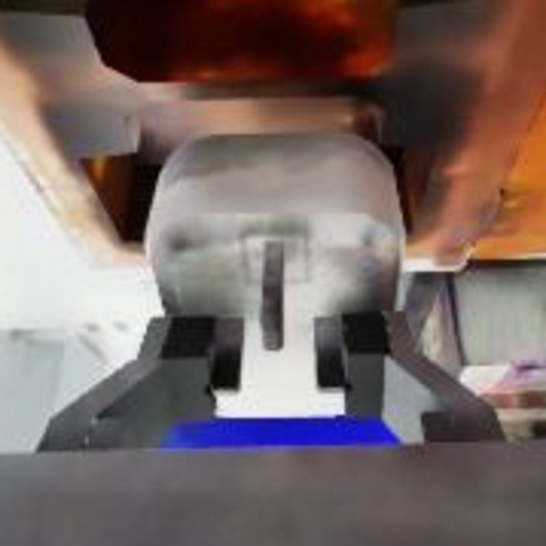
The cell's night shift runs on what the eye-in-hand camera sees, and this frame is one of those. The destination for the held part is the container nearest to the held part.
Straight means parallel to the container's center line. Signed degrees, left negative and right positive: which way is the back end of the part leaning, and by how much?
-2°

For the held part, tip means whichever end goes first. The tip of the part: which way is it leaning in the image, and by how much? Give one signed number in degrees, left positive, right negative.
-2°

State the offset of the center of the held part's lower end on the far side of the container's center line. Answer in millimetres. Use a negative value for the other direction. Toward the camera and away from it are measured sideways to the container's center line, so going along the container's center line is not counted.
-0.7

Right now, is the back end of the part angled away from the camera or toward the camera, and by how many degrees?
Toward the camera, 17 degrees

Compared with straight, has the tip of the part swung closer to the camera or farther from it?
farther
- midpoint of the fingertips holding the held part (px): x=280, y=333
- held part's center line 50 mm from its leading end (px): x=279, y=410
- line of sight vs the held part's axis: 45°
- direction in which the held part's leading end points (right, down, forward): [-0.02, -0.68, 0.73]
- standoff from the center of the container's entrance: 15.4 mm
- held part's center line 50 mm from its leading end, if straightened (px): x=285, y=435
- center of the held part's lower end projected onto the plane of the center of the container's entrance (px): x=281, y=198
